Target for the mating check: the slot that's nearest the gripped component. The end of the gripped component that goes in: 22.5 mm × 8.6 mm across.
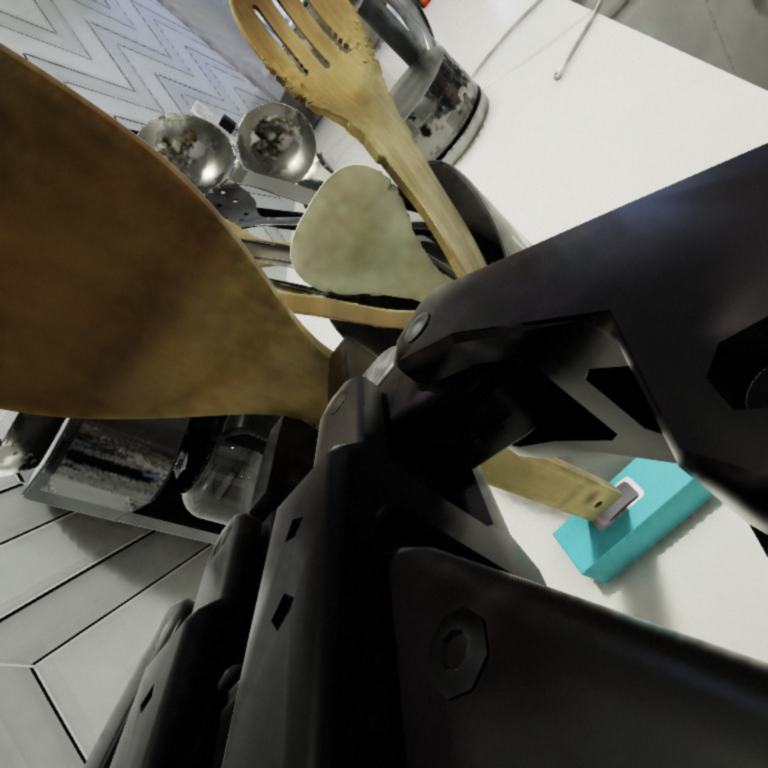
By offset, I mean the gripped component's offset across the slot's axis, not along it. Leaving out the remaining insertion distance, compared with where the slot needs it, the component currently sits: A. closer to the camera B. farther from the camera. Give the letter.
B
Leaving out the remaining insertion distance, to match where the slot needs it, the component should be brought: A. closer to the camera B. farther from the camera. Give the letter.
A
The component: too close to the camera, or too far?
Too far
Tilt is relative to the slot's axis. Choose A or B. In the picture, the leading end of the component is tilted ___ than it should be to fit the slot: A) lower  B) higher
B
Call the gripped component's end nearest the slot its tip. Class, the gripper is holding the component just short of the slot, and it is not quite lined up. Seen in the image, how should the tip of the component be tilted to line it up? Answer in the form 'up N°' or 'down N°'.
down 2.7°
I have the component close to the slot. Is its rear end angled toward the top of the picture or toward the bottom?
Bottom
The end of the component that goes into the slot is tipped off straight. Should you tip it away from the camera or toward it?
toward
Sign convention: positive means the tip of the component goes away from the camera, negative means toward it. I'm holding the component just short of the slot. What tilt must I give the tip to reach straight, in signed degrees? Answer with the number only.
-6.0
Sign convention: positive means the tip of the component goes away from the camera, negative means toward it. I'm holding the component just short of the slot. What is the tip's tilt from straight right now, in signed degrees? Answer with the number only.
6.0
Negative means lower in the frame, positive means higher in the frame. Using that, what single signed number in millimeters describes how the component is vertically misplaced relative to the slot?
-2.6 mm
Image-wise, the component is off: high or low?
Low
